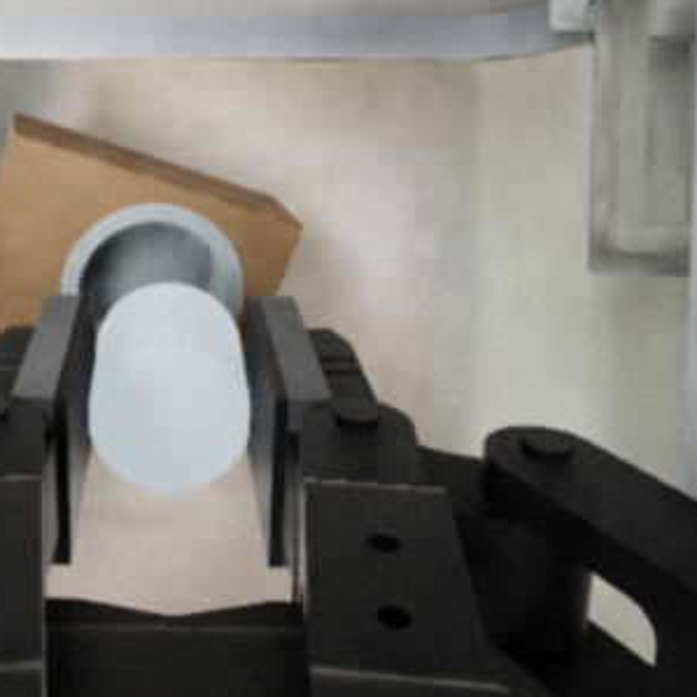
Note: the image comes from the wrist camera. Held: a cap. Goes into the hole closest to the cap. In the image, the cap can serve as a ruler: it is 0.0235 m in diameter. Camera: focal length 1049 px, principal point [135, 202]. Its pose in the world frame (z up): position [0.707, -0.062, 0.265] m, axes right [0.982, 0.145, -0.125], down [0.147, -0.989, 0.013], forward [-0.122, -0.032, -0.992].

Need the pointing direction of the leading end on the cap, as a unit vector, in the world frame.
[-0.14, 0.26, -0.96]

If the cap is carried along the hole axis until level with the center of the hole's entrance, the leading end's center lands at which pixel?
[151, 304]

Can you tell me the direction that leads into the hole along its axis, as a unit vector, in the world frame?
[-0.26, 0.19, -0.95]

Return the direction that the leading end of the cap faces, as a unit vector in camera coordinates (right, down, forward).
[0.02, -0.29, 0.96]

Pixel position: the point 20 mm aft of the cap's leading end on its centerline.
[169, 407]

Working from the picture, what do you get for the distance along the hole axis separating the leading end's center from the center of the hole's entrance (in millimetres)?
22.3 mm

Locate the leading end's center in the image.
[168, 349]

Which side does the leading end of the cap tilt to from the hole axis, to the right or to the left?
Right

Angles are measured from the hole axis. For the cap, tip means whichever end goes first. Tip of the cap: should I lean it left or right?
Left.

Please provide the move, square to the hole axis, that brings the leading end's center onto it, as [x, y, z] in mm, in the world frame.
[-0.2, 2.1, 0.5]

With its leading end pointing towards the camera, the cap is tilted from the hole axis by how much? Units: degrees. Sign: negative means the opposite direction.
0

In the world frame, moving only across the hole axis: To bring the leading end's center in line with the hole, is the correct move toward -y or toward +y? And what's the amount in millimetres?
+y, 2.1 mm

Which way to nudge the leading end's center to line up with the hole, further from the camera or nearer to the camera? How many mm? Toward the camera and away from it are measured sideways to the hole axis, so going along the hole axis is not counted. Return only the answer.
Nearer, 2.1 mm

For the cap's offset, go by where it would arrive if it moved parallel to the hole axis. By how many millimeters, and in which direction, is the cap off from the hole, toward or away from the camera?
2.1 mm away from the camera

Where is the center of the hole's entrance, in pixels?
[152, 292]

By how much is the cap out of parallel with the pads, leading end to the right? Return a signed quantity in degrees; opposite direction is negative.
0

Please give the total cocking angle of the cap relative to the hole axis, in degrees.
8°
